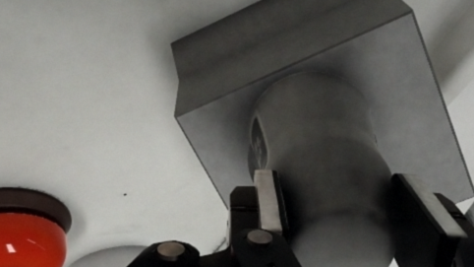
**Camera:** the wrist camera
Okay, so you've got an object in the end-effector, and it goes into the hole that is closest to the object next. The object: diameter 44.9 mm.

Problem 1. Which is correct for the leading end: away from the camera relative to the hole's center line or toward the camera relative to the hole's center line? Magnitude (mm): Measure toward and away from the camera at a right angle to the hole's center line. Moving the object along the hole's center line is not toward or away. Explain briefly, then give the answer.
Leading end at (309, 127), hole at (312, 158)
Gap along the axis ≈ 1.0 mm
Pushed straight in, it lands at (309, 126)
Its miss has a component of 31.2 px toward the camera
Scale that way ≈ 2.35 px/mm
Offset = 31.2 / 2.35 = 13.3 mm
Final answer: toward, 13.3 mm
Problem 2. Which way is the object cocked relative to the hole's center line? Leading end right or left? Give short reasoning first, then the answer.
Leading end at (309, 127)
50 mm back along its center line: (331, 209)
If it were straight, that would be at (335, 205)
The difference has a component of 5.1 px left
At about 3.5 px/mm, that's 5.1 / 3.5 = 1.5 mm
Its back end leans asin(1.5 / 50) = 2° that way, so its leading end points right
Final answer: right
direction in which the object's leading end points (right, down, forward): [0.02, -0.45, 0.89]
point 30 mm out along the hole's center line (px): (326, 203)
